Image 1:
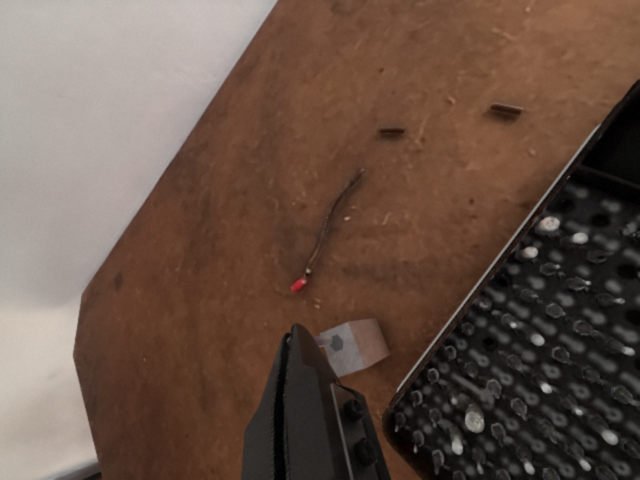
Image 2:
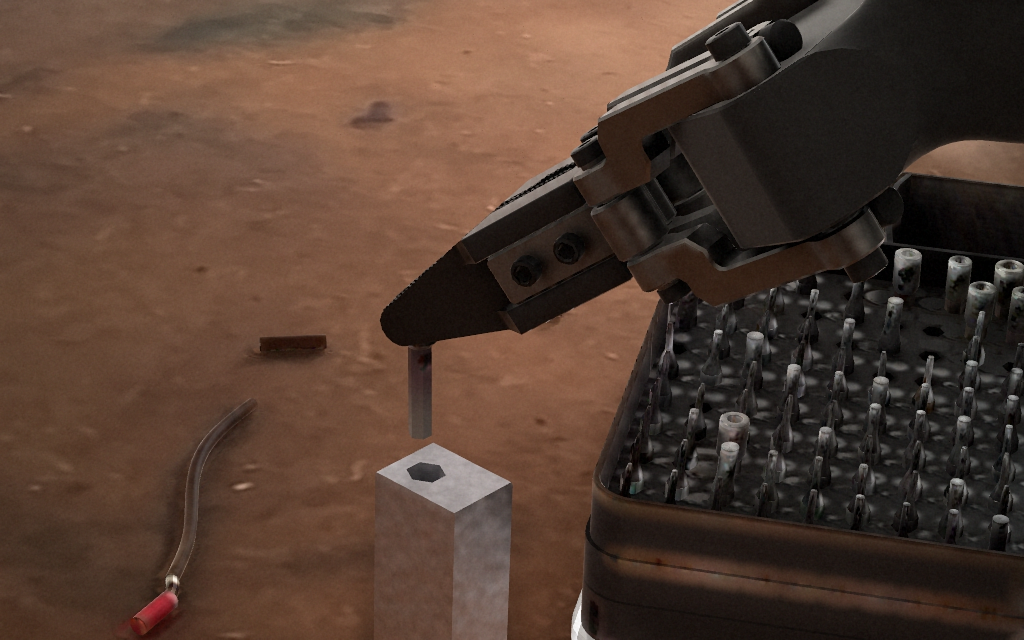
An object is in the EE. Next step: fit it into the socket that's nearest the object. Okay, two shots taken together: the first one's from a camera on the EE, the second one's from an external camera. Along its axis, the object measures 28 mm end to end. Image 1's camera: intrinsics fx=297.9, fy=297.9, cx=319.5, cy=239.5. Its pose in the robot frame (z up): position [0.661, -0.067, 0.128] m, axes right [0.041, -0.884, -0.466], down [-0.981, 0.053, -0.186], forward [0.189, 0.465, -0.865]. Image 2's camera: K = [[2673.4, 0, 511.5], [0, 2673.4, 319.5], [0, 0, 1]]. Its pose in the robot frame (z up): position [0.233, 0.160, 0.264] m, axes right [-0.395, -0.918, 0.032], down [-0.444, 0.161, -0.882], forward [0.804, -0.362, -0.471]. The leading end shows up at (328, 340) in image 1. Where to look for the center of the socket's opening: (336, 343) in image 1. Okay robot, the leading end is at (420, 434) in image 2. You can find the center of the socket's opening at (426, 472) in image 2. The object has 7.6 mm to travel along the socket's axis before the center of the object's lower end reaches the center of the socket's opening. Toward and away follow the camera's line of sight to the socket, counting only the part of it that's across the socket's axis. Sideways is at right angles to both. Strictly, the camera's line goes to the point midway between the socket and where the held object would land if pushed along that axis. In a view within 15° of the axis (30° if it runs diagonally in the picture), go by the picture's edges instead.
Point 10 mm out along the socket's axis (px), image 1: (326, 345)
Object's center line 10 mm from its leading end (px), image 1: (317, 341)
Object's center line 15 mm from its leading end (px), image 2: (419, 364)
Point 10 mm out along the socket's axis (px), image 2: (426, 427)
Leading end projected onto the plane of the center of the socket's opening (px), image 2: (419, 467)
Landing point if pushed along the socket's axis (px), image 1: (335, 338)
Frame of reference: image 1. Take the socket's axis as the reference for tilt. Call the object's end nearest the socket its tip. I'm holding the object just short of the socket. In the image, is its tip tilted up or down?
Down
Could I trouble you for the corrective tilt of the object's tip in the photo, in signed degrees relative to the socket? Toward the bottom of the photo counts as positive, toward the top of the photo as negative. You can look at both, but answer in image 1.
-2°
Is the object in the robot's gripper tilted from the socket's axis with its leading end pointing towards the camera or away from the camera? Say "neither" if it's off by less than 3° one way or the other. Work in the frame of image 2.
neither
